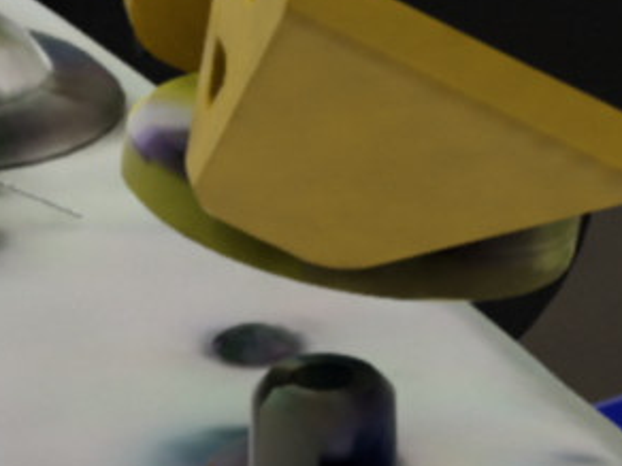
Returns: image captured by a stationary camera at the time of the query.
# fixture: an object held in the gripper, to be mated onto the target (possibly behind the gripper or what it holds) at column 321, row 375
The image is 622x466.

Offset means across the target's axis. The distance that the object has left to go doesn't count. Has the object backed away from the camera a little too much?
No
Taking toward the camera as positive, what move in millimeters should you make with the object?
-1 mm
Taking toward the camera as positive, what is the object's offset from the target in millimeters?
1 mm
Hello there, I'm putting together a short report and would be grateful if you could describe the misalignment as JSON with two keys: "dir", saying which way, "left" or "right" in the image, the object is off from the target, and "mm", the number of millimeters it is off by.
{"dir": "right", "mm": 2}
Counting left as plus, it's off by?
-2 mm
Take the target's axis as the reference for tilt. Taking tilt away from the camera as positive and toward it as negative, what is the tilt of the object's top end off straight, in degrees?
+2.2°
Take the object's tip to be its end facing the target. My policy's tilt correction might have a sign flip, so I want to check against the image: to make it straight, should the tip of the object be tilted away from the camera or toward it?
The tip should be tilted away from the camera.
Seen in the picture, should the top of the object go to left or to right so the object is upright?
left
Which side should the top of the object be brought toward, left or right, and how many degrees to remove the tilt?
Left, 10.0°
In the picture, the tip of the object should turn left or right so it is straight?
right
